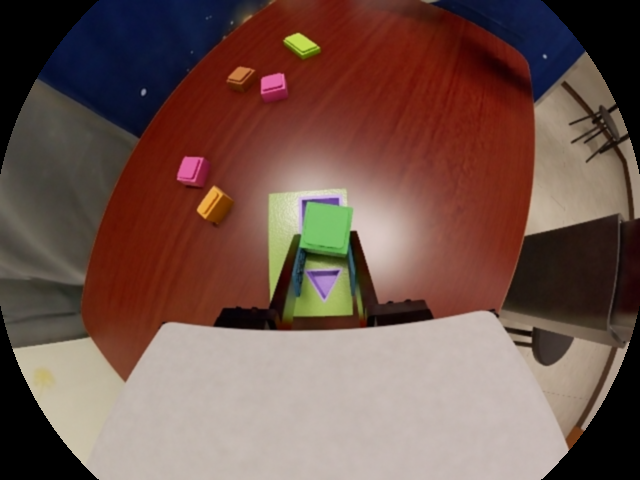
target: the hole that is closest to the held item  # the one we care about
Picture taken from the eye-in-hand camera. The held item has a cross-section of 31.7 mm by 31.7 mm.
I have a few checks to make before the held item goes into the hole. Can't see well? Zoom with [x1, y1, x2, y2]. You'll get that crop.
[260, 170, 400, 310]
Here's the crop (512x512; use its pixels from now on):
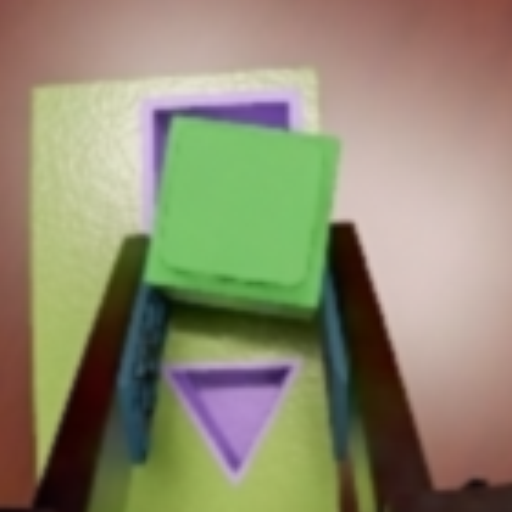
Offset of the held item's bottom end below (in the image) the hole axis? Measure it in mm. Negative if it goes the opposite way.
+16.6
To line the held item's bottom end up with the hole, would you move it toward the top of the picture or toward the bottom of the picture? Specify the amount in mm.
up, 16.6 mm
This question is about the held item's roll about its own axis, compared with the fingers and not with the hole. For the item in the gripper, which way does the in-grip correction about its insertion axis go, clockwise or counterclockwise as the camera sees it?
counterclockwise
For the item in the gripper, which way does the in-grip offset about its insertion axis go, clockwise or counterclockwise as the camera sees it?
clockwise
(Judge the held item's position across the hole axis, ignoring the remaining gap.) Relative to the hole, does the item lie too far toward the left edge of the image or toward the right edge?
It lies too far toward the right edge.
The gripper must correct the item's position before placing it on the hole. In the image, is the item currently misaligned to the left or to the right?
To the right
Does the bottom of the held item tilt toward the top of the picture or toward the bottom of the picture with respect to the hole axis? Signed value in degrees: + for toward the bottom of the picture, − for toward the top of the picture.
+1
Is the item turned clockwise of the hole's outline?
Yes.
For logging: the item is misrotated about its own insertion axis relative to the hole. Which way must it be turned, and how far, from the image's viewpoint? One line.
counterclockwise 11 degrees
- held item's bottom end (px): (251, 240)
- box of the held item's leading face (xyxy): [172, 164, 330, 320]
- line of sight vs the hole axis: 13°
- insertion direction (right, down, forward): [0.08, 0.12, 0.99]
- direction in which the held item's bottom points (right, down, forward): [0.08, 0.13, 0.99]
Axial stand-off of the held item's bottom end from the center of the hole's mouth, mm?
Unclear when looking along the axis: probably 0 to 11 mm. A side view would help.
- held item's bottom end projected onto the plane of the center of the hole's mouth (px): (252, 241)
